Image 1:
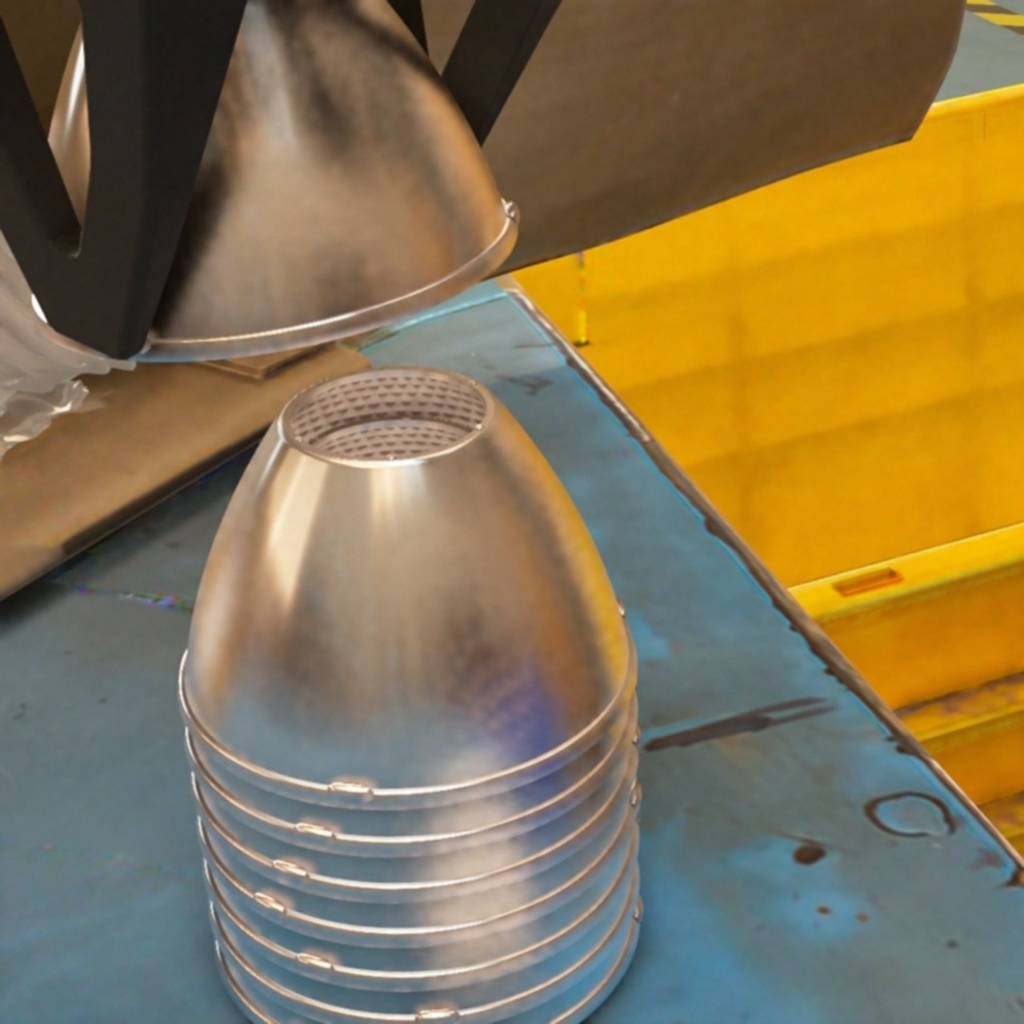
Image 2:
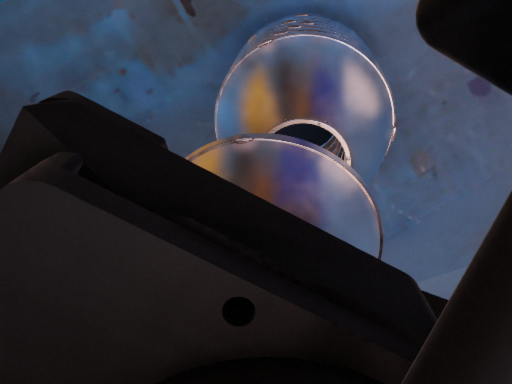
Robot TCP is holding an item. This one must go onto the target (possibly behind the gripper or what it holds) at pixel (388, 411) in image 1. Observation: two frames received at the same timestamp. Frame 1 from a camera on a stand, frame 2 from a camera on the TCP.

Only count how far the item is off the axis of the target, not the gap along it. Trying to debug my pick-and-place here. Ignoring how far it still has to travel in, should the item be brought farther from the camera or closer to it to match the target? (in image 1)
Closer
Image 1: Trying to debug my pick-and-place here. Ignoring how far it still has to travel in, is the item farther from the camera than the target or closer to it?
Farther
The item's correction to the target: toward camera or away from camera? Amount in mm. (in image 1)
Toward camera, 14.0 mm.
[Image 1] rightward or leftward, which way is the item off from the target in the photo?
leftward
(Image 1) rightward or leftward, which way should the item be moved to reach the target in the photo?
rightward
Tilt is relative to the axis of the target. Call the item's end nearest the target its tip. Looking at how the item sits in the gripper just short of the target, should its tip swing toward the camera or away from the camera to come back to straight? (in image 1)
Its tip should swing 4° away from the camera.
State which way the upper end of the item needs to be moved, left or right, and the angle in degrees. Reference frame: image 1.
Right, 5 degrees
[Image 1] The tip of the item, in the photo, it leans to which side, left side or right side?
right
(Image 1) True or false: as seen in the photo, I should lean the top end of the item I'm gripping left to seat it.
False
